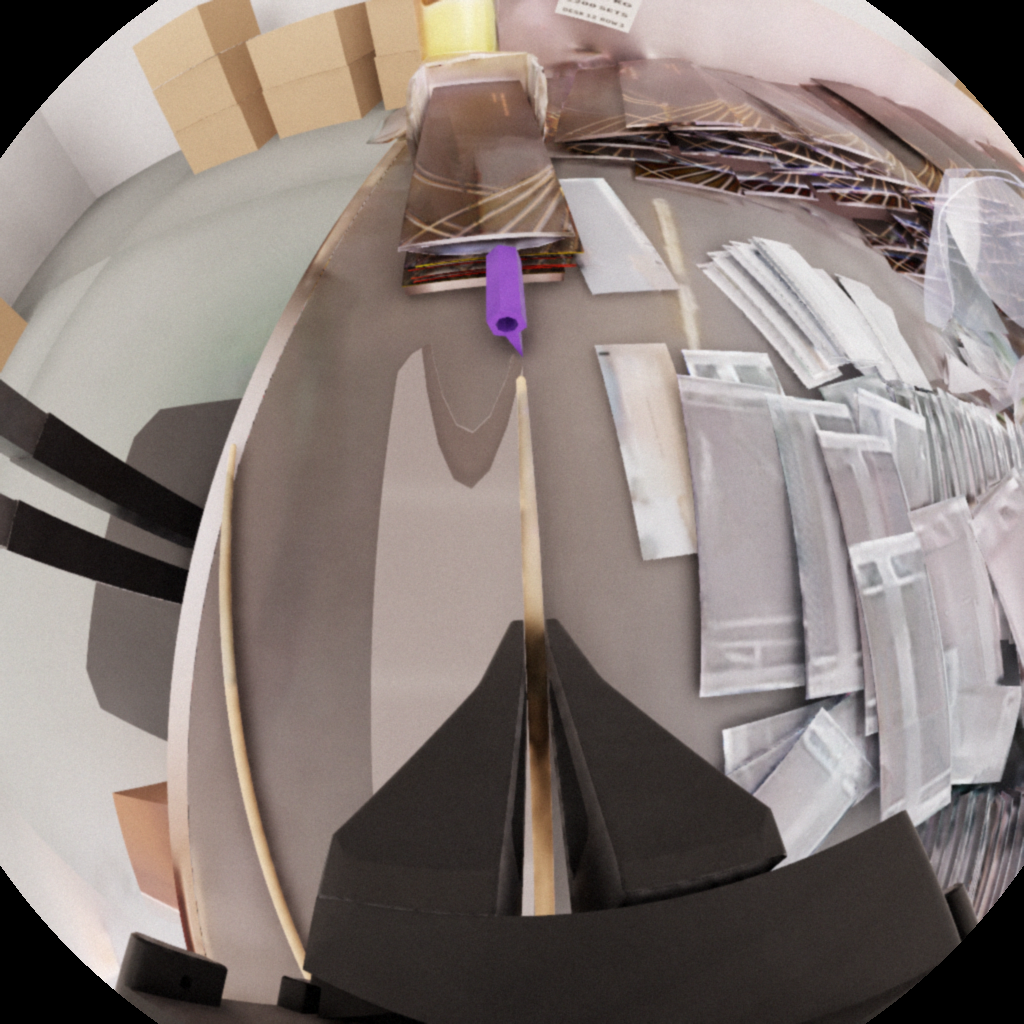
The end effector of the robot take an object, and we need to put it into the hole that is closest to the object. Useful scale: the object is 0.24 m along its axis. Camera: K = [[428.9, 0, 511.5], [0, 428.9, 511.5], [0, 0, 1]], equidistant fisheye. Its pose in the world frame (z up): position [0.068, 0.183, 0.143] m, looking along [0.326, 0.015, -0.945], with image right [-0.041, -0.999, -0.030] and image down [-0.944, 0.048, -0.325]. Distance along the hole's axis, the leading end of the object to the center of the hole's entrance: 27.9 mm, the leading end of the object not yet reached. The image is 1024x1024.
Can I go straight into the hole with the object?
Not yet. Swing the object's tail end 5° away from the camera, pivoting on its leading end. Shift the object 4 mm left and 2 mm away from the camera. Then push it straight in.
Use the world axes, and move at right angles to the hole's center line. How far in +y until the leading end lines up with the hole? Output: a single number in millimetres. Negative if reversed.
+4
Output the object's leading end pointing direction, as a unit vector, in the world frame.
[1.00, 0.00, -0.09]
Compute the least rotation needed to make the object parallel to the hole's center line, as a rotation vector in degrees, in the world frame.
[0, -5, 0]
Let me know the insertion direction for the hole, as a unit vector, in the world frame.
[1.00, 0.00, 0.00]
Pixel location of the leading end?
(520, 377)
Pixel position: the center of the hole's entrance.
(507, 324)
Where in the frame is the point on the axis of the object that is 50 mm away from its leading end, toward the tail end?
(528, 509)
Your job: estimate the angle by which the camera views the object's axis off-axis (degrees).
48°
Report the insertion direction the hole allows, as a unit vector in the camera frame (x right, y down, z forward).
[-0.04, -0.94, 0.33]
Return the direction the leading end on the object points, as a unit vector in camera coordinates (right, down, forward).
[-0.03, -0.91, 0.41]
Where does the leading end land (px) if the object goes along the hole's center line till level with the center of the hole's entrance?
(517, 321)
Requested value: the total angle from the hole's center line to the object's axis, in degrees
5°
